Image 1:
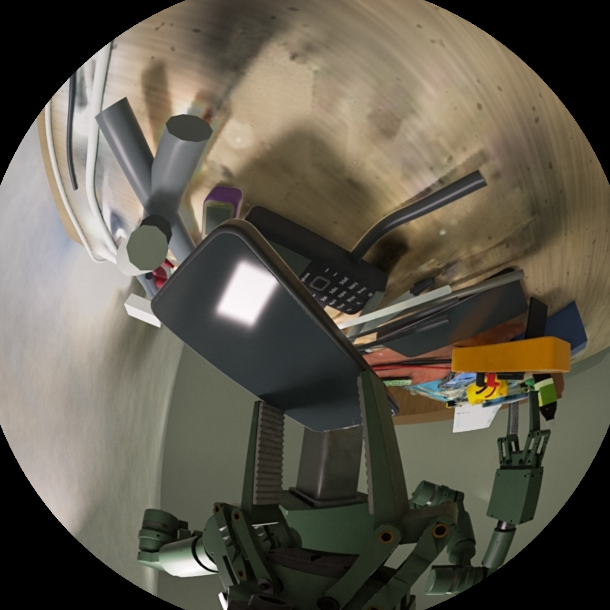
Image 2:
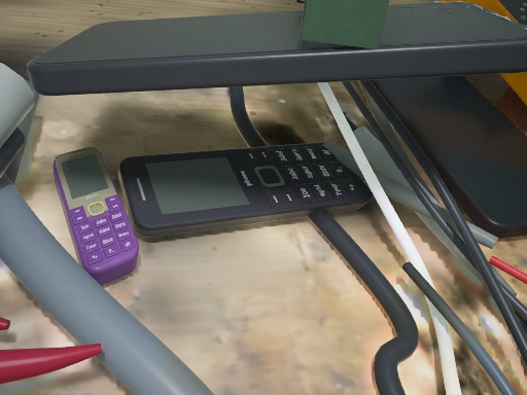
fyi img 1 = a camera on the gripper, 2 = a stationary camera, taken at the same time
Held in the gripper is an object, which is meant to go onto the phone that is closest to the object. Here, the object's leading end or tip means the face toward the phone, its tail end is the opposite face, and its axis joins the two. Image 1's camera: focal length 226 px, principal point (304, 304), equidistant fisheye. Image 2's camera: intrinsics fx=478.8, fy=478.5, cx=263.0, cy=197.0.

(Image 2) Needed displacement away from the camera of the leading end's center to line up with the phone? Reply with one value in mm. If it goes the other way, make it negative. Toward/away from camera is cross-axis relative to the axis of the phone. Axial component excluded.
0.3
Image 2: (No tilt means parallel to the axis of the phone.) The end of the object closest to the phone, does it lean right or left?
It leans right.
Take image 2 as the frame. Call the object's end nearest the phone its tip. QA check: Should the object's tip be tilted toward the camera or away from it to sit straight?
The tip should be tilted 12° away from the camera.
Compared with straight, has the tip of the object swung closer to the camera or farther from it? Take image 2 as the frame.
closer
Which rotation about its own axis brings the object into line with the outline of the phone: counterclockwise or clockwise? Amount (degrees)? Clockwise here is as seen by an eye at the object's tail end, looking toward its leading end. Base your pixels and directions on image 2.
counterclockwise, 22°
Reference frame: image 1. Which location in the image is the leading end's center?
(294, 365)
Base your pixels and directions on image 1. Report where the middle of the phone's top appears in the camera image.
(305, 277)
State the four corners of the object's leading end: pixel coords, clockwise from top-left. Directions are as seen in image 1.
(239, 207), (401, 403), (317, 423), (154, 297)
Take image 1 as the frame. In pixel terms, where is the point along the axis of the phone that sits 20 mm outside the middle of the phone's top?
(301, 300)
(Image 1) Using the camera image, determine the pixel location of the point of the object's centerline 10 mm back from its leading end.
(292, 379)
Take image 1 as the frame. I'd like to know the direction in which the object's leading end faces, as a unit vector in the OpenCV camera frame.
[0.11, -0.62, 0.78]
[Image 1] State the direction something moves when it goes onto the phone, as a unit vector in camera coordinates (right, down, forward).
[0.13, -0.84, 0.53]
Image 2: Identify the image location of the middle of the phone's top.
(245, 177)
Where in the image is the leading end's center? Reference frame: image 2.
(279, 55)
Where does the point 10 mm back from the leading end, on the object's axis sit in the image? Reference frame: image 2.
(278, 28)
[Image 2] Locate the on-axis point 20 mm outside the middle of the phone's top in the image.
(251, 143)
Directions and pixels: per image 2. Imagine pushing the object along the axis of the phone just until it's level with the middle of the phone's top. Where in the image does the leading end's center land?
(252, 179)
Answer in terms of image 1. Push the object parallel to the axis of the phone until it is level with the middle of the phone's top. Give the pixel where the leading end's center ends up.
(308, 280)
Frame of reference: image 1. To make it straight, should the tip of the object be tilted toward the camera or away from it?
The tip should be tilted 19° toward the camera.
